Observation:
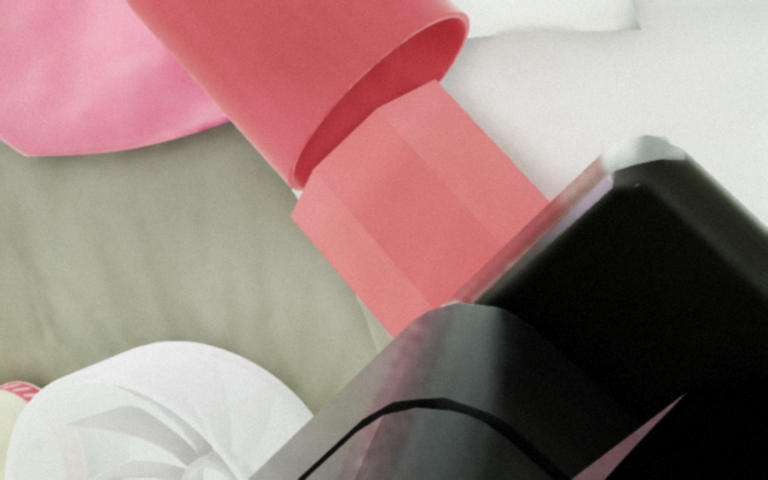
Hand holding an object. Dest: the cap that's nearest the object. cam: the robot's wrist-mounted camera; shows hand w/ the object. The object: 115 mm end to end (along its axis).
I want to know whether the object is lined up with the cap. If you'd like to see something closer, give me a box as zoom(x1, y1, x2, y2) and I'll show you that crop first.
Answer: zoom(180, 0, 590, 410)
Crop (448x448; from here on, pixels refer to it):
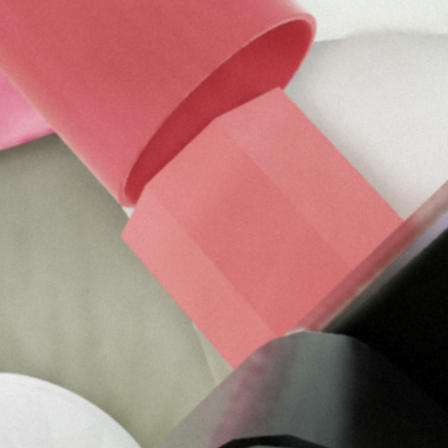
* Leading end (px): (209,169)
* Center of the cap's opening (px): (220,116)
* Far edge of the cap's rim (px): (238,138)
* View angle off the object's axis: 74°
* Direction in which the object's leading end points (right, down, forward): [-0.64, -0.74, 0.21]
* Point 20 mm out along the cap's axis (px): (328,228)
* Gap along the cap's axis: 4.3 mm
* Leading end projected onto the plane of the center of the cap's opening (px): (187,145)
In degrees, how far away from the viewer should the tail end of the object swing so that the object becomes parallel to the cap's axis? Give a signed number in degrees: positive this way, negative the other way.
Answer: 3
